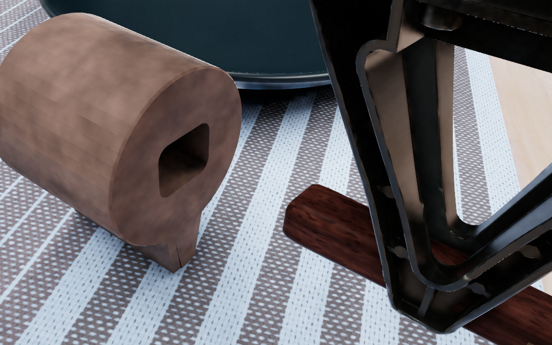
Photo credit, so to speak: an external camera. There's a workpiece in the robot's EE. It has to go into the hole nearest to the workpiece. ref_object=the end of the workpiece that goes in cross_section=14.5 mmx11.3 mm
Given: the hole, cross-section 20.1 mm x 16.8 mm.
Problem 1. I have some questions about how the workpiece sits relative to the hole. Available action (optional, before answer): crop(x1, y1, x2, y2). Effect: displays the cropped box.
crop(80, 25, 400, 345)
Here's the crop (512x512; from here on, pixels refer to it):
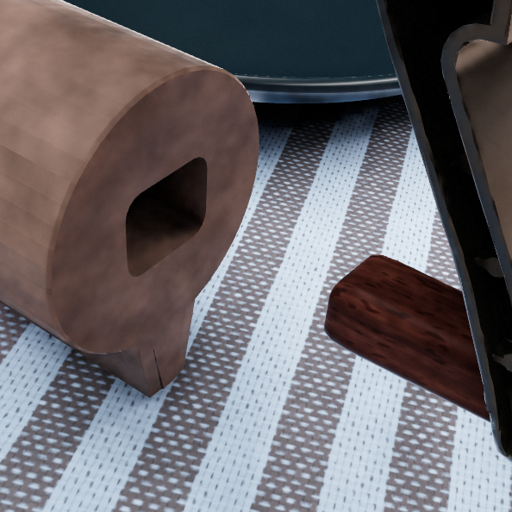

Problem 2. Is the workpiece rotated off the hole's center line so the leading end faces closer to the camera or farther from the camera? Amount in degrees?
1.4° farther

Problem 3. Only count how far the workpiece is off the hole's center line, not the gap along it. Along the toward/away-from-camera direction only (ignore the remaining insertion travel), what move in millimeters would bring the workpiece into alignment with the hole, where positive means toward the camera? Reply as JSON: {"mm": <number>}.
{"mm": 1.6}

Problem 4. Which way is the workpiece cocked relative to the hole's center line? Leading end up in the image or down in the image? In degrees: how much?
0.7° down

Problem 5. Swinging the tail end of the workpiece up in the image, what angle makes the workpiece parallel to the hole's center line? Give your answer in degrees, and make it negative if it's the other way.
-0.7

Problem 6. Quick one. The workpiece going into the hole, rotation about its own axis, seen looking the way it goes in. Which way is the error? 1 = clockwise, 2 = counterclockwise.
1
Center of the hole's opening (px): (168,216)
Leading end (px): (346,291)
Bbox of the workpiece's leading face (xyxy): [319, 251, 371, 332]
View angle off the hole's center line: 58.7°
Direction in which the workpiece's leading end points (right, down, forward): [-0.83, -0.40, 0.40]
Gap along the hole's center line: 3.33 cm
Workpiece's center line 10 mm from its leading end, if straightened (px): (402,320)
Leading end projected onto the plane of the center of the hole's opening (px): (180,205)
